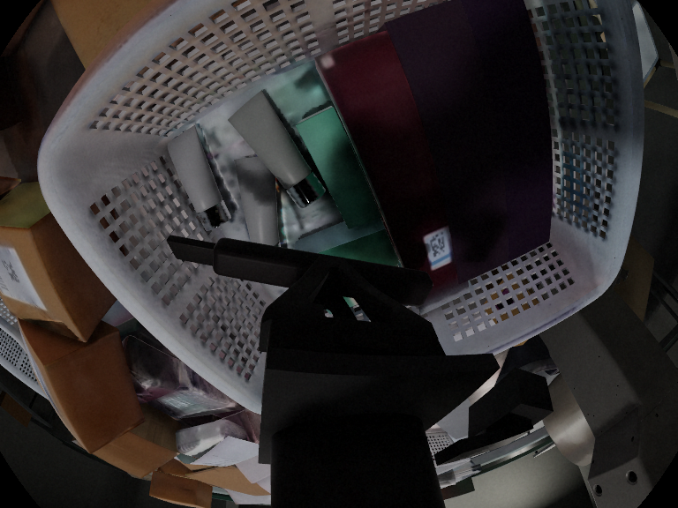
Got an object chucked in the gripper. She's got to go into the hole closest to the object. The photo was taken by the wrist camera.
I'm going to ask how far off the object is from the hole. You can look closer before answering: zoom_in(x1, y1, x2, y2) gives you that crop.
zoom_in(310, 180, 600, 470)
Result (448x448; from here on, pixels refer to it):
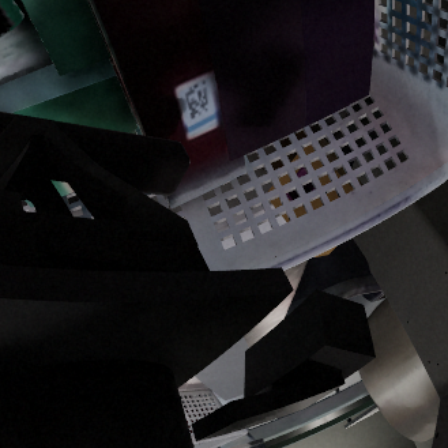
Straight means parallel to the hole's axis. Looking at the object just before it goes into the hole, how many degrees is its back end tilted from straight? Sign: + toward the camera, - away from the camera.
-15°
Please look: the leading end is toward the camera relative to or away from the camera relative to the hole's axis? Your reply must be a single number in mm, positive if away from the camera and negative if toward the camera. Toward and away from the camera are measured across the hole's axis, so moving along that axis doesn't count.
-11.9
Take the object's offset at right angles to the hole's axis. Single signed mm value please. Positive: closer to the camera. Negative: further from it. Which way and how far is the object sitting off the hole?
11.9
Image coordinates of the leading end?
(179, 169)
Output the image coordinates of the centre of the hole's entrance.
(301, 186)
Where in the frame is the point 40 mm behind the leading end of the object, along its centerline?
(100, 157)
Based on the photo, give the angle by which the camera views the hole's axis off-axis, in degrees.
26°
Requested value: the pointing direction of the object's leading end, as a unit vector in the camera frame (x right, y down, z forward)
[0.96, 0.17, 0.23]
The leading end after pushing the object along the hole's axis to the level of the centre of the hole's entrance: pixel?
(315, 188)
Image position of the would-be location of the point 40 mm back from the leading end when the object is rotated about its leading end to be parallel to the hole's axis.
(112, 159)
